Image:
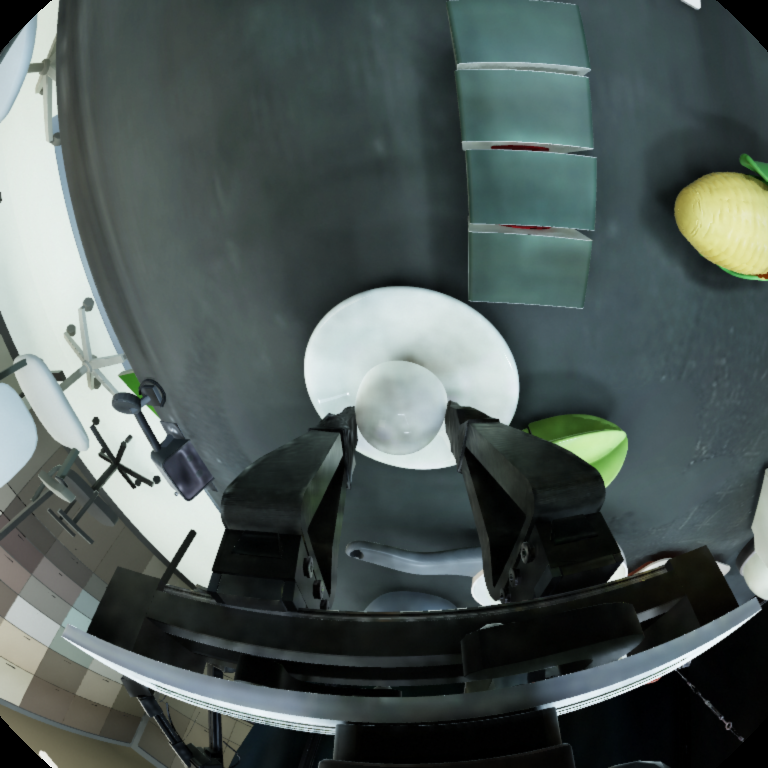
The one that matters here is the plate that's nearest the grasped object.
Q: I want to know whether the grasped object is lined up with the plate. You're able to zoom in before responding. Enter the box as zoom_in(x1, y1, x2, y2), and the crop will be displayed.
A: zoom_in(200, 170, 600, 570)
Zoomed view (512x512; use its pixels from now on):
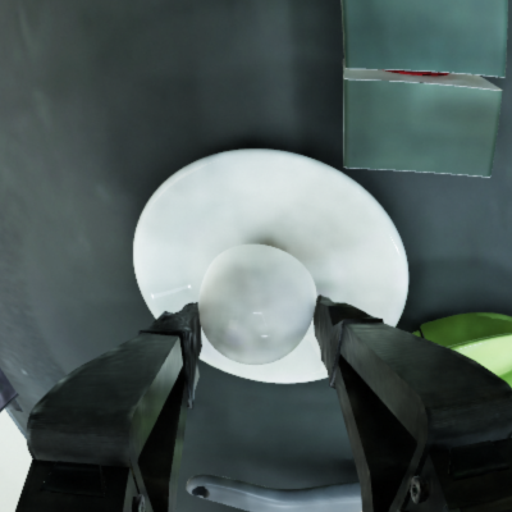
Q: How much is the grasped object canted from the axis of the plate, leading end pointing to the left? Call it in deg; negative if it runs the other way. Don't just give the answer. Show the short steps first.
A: Leading end at (260, 291)
20 mm back along its center line: (247, 331)
If it were straight, that would be at (248, 331)
The difference has a component of 0.5 px to the left
At about 3.34 px/mm, that's 0.5 / 3.34 = 0.1 mm
Its tail end leans asin(0.1 / 20) = 0° that way
Answer: 0
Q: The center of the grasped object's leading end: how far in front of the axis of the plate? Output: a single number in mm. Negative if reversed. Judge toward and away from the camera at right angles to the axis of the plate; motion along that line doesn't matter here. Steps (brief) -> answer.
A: Leading end at (260, 291), plate at (262, 287)
Gap along the axis ≈ 7.5 mm
Pushed straight in, it lands at (263, 279)
Its miss has a component of 8.0 px toward the viewer
Scale that way ≈ 2.29 px/mm
Offset = 8.0 / 2.29 = 3.5 mm
Answer: 3.5
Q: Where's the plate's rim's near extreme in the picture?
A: (295, 172)
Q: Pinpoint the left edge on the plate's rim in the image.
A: (143, 252)
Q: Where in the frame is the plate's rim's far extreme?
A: (238, 369)
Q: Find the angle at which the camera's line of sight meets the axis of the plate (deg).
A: 37°
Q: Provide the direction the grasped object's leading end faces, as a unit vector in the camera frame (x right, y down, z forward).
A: [0.22, -0.56, 0.80]
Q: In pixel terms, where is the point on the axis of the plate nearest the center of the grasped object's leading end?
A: (259, 300)
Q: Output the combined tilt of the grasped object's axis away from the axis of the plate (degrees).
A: 1°
